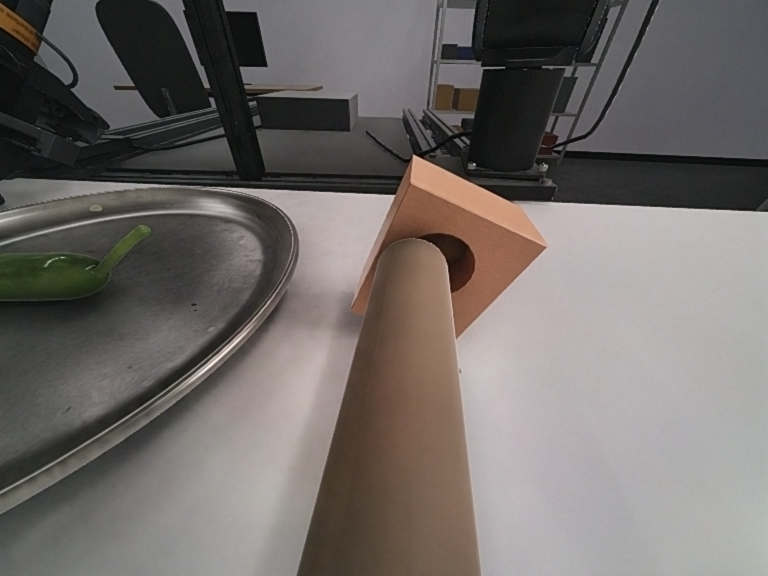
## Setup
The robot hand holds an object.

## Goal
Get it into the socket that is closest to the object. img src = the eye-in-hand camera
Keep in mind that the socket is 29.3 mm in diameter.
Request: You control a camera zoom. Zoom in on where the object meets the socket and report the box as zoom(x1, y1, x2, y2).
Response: zoom(180, 140, 610, 570)
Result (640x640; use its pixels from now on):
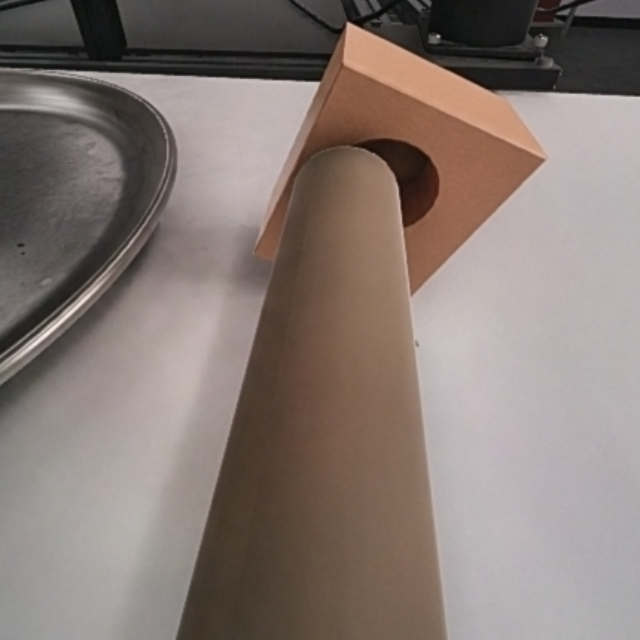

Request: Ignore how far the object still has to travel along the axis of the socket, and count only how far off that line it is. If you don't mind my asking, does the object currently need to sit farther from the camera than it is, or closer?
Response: farther

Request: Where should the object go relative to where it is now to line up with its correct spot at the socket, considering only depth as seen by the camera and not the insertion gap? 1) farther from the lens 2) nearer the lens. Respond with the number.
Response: 1

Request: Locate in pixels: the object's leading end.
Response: (345, 187)

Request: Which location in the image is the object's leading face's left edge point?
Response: (297, 188)

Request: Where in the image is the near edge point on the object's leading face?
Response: (343, 143)

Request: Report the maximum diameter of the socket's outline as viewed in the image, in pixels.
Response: 118

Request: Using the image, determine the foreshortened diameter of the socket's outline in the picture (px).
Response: 95

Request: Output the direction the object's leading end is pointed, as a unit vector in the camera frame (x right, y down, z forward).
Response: [0.13, -0.63, 0.77]

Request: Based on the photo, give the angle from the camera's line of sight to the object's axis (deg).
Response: 34

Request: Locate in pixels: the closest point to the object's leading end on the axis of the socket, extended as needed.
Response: (379, 191)

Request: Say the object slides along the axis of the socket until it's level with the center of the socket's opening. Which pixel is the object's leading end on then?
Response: (345, 186)

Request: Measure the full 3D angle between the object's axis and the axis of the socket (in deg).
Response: 1
